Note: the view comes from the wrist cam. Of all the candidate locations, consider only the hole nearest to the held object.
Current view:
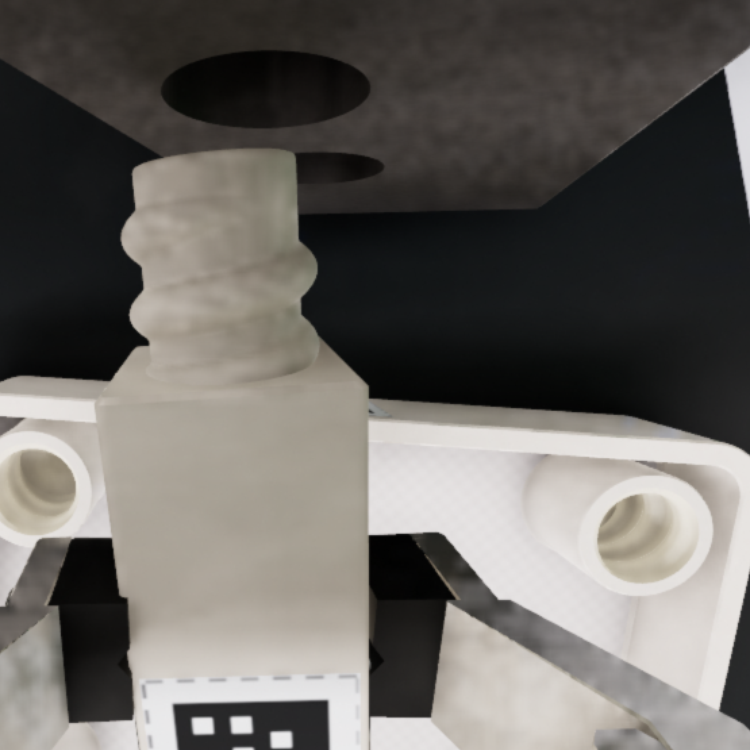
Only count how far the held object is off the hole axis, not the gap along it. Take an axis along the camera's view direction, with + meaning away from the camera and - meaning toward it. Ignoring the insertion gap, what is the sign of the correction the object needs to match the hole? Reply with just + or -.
+
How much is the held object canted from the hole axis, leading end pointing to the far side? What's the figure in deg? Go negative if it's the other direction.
-7
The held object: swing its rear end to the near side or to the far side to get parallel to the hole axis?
near side
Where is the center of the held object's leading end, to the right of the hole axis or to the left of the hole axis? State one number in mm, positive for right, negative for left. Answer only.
-5.8
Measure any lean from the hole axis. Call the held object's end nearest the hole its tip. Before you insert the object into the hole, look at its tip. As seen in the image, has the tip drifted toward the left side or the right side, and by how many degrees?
The left side, 6 degrees
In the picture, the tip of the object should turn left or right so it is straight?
right
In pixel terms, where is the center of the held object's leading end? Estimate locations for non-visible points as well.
(212, 161)
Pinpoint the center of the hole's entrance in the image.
(263, 96)
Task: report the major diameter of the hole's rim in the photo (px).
209
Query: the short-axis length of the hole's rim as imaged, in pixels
78
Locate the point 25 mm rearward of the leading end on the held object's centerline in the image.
(226, 360)
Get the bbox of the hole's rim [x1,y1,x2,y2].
[161, 50, 370, 128]
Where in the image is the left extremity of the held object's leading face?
(132, 170)
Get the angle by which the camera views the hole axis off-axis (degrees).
71
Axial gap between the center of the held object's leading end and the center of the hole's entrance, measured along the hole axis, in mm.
8.3 mm
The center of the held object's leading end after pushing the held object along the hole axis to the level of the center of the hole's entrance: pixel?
(215, 90)
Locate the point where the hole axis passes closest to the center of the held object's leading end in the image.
(259, 166)
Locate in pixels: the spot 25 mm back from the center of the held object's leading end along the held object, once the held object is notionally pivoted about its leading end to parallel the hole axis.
(204, 364)
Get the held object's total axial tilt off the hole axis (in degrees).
9
